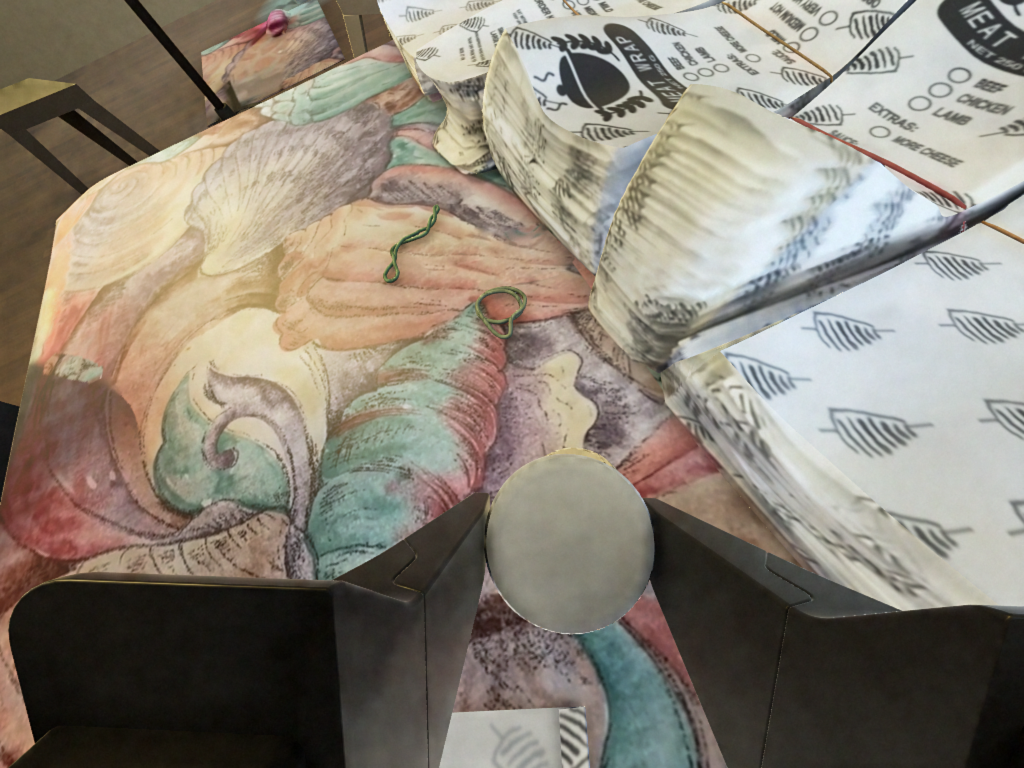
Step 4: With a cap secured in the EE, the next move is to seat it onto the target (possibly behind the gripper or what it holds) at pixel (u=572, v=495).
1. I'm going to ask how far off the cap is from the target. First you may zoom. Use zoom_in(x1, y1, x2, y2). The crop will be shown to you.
zoom_in(470, 380, 820, 730)
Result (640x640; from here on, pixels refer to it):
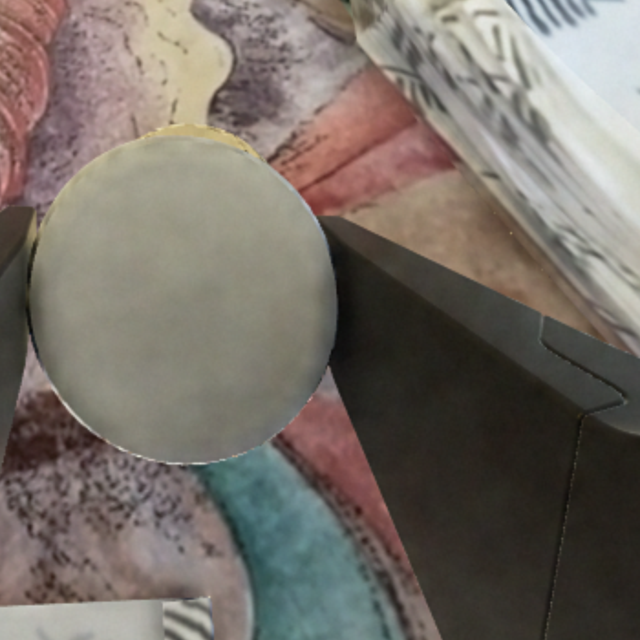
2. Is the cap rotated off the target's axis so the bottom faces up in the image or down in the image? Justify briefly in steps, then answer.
Bottom at (175, 283)
10 mm back along its center line: (184, 300)
If it were straight, that would be at (168, 277)
The difference has a component of 23.1 px down in the image
At about 8.78 px/mm, that's 23.1 / 8.78 = 2.6 mm
Its rear end leans asin(2.6 / 10) = 15° that way, so its bottom points up in the image
So: up
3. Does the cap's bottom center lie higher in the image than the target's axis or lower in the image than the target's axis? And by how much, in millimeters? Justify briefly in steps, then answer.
Bottom at (175, 283), target at (186, 211)
Gap along the axis ≈ 40.3 mm
Pushed straight on, it lands at (193, 299)
Its miss has a component of 87.8 px down in the image
Scale that way ≈ 5.57 px/mm
Offset = 87.8 / 5.57 = 15.8 mm
So: lower, 15.8 mm
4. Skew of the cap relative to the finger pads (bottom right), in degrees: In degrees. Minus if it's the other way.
0
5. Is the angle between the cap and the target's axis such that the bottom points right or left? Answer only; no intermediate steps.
left
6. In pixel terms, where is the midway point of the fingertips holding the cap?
(159, 247)
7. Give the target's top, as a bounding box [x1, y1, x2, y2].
[101, 126, 277, 305]
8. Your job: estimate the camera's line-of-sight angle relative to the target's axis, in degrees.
10°
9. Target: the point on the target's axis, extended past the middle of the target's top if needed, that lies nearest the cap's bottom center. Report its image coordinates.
(166, 166)
